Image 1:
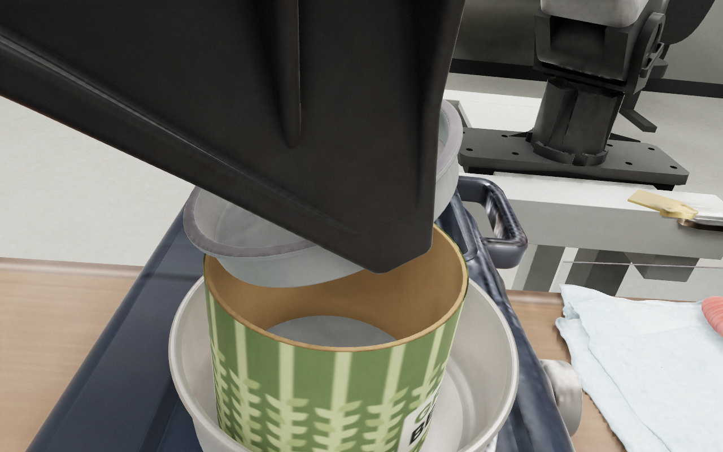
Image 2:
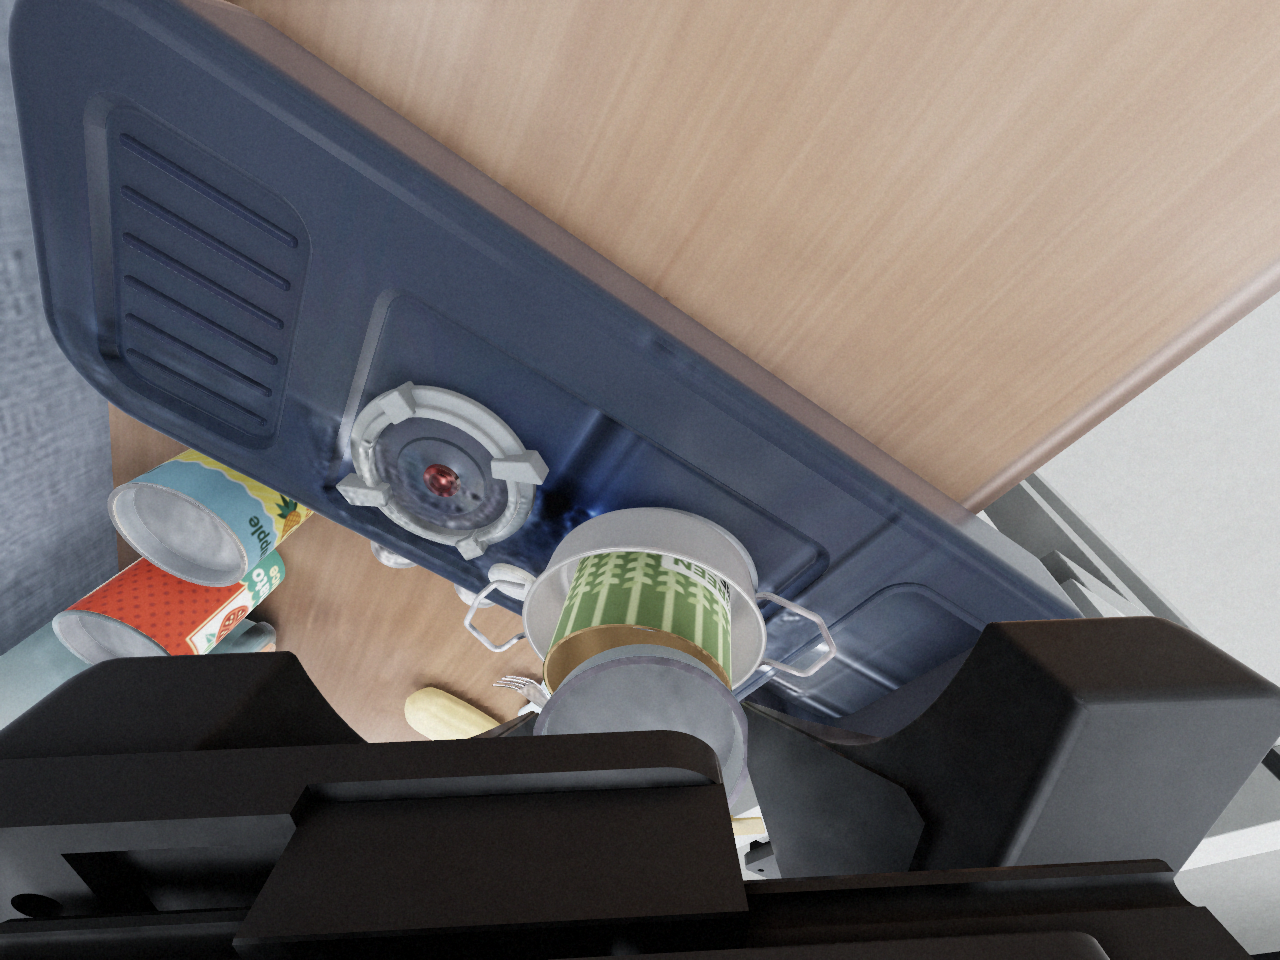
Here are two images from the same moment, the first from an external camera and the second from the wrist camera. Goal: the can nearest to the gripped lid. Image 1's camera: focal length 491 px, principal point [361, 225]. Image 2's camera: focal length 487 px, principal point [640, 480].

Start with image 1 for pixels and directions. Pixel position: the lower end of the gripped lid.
[333, 197]
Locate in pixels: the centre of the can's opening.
[338, 254]
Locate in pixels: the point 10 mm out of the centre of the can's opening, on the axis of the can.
[341, 219]
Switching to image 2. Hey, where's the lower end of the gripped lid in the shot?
[641, 730]
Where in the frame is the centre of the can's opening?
[635, 687]
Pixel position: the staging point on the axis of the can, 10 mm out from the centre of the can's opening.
[631, 716]
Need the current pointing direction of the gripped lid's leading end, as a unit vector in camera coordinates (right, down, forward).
[-0.03, -0.20, 0.98]
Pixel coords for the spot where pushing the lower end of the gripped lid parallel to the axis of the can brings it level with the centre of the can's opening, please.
[646, 688]
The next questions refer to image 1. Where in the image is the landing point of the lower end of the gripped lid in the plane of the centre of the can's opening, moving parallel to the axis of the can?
[330, 247]
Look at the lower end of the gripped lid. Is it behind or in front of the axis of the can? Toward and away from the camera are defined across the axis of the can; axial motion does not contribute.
behind
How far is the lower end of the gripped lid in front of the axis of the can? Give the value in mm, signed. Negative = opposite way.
-3
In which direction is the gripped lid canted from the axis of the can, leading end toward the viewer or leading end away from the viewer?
away
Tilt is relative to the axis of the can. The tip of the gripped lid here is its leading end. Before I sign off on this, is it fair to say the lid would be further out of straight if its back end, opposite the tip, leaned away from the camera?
No
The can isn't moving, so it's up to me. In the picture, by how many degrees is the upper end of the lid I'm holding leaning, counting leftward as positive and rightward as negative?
23°
